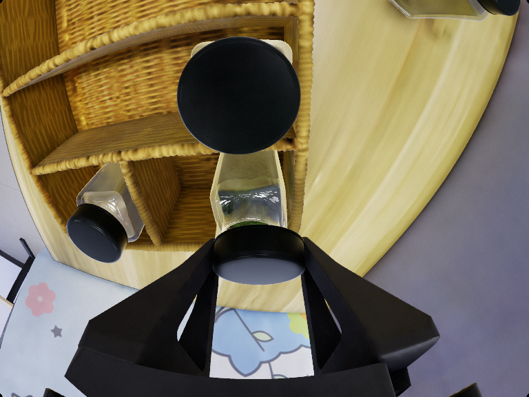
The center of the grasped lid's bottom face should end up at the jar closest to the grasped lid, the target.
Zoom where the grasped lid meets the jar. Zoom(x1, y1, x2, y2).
zoom(180, 140, 340, 300)
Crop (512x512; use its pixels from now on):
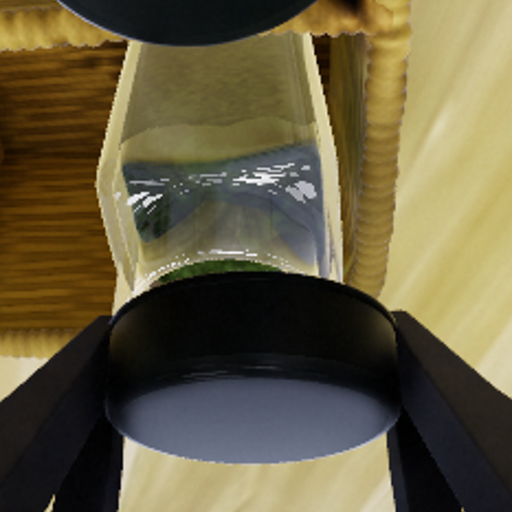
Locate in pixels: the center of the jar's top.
(226, 335)
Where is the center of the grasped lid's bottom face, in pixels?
(252, 342)
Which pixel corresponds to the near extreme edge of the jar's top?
(224, 249)
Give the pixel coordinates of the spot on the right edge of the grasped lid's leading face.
(395, 341)
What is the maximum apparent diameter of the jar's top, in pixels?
231 px
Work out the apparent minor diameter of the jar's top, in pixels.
151 px
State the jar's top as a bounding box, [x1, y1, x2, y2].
[111, 250, 342, 401]
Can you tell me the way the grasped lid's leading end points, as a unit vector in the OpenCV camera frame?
[-0.02, -0.79, 0.61]
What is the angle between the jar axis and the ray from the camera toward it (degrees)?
50°
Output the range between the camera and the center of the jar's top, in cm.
11.7 cm
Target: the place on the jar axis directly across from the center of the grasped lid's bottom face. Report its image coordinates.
(226, 363)
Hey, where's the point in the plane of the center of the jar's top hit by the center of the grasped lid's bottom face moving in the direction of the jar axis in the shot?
(252, 313)
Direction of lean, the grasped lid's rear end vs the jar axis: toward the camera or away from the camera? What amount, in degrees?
Away, 15°
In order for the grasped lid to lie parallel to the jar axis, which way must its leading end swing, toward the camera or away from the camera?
Away
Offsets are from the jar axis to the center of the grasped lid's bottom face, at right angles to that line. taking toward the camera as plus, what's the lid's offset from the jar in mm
+5.0 mm
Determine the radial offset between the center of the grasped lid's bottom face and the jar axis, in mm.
6.4 mm
